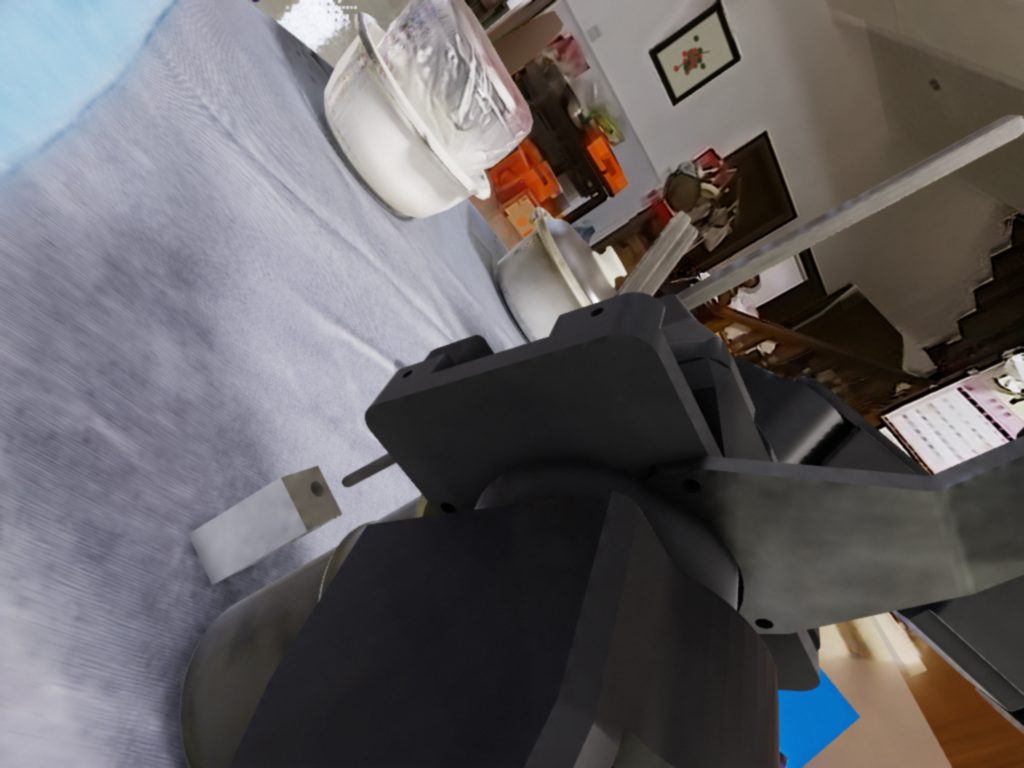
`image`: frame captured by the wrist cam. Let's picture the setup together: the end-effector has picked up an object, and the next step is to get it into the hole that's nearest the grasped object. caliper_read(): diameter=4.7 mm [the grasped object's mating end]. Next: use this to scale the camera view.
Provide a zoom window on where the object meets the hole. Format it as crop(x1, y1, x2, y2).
crop(280, 420, 410, 550)
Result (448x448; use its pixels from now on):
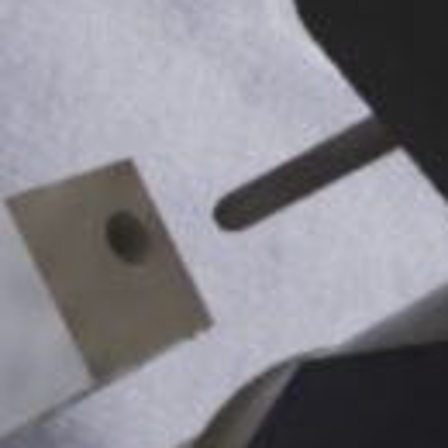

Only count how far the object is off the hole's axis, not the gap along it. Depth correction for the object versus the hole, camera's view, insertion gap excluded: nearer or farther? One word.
nearer

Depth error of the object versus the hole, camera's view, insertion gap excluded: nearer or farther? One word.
farther

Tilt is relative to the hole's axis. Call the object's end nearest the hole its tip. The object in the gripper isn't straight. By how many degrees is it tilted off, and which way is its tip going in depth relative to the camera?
7°, tip toward the camera

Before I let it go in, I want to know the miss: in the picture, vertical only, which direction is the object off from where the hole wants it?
Down

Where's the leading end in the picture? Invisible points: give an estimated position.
x=221, y=219

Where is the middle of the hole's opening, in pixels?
x=128, y=238

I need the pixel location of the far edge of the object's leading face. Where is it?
x=230, y=213

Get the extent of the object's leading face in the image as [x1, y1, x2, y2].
[208, 200, 234, 237]

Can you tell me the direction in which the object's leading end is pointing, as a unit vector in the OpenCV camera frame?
[-0.87, 0.47, 0.18]

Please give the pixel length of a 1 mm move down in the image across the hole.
9.3

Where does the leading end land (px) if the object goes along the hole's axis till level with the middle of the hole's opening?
x=173, y=247
